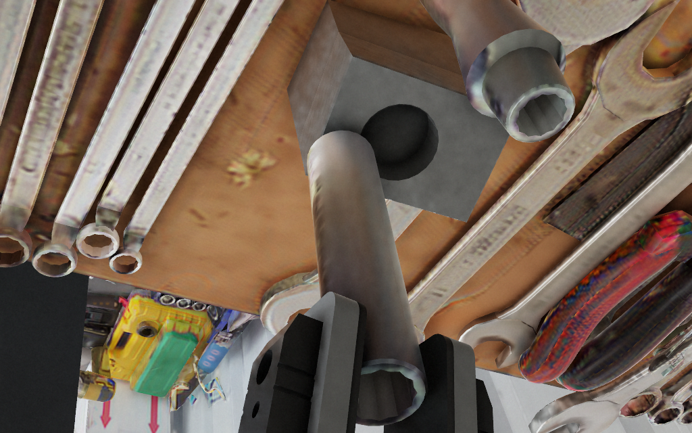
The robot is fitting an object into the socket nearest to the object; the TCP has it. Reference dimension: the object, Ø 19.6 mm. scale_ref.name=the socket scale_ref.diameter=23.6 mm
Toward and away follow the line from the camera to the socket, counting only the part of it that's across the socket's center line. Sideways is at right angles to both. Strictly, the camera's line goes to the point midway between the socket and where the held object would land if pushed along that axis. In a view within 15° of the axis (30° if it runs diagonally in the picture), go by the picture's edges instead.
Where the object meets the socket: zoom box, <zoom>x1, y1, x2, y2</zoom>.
<zoom>140, 40, 470, 370</zoom>
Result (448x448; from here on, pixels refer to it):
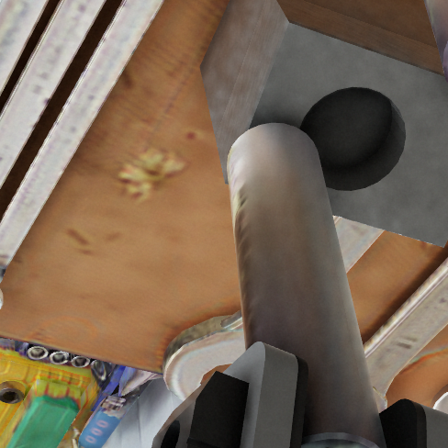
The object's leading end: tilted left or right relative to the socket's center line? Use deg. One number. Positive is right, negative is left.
5
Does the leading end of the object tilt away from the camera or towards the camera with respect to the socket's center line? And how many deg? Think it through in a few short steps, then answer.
Leading end at x=273, y=164
50 mm back along its center line: x=297, y=311
If it were straight, that would be at x=312, y=280
The difference has a component of 24.3 px away from the camera
At about 5.08 px/mm, that's 24.3 / 5.08 = 4.8 mm
Its back end leans asin(4.8 / 50) = 6° that way, so its leading end points towards the camera
So: Towards, 6 deg
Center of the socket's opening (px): x=351, y=140
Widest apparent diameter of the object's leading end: 93 px
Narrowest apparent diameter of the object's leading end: 80 px
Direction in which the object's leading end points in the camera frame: [-0.09, -0.56, 0.82]
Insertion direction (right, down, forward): [-0.14, -0.45, 0.88]
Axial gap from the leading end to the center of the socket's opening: 1.5 mm
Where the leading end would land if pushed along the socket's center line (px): x=272, y=161
